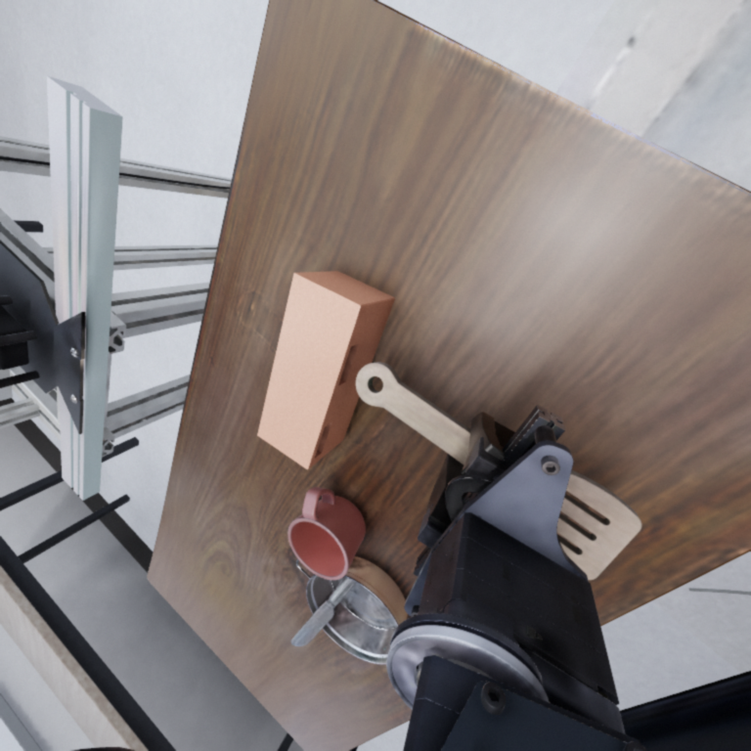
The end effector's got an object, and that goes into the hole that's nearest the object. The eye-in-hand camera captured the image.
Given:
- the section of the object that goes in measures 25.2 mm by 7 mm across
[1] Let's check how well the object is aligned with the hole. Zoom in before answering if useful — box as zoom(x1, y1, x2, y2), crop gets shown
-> zoom(270, 210, 510, 450)
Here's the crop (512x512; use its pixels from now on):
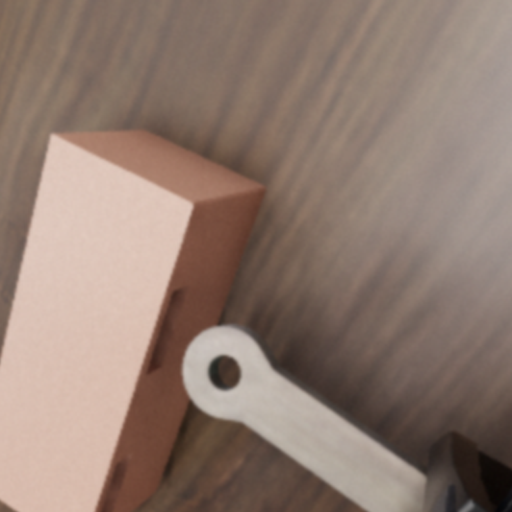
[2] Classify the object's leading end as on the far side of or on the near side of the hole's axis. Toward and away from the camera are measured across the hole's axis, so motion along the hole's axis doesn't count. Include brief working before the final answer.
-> Leading end at (193, 346), hole at (167, 330)
Gap along the axis ≈ 10.5 mm
Pushed straight in, it lands at (162, 329)
Its miss has a component of 5.0 px to the near side
Scale that way ≈ 1.29 px/mm
Offset = 5.0 / 1.29 = 3.9 mm
Final answer: near side
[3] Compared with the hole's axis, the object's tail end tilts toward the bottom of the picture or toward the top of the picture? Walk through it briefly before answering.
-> Leading end at (193, 346)
50 mm back along its center line: (343, 451)
If it were straight, that would be at (353, 435)
The difference has a component of 19.1 px toward the bottom of the picture
At about 3.89 px/mm, that's 19.1 / 3.89 = 4.9 mm
Its tail end leans asin(4.9 / 50) = 6° that way, so its leading end points toward the top of the picture
Final answer: down
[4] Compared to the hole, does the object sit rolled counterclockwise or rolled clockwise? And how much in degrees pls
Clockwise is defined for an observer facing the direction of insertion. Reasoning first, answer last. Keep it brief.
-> Across its leading end, its midline runs from (183, 364) to (203, 328)
Matched to the hole, that would run from (185, 363) to (201, 328)
So it's rolled about 11° clockwise
Final answer: 11° clockwise
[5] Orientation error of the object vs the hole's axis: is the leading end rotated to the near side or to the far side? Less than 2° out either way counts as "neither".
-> neither
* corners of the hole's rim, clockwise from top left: (172, 291), (189, 284), (161, 366), (145, 375)
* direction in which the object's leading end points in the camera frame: [-0.79, -0.54, 0.29]
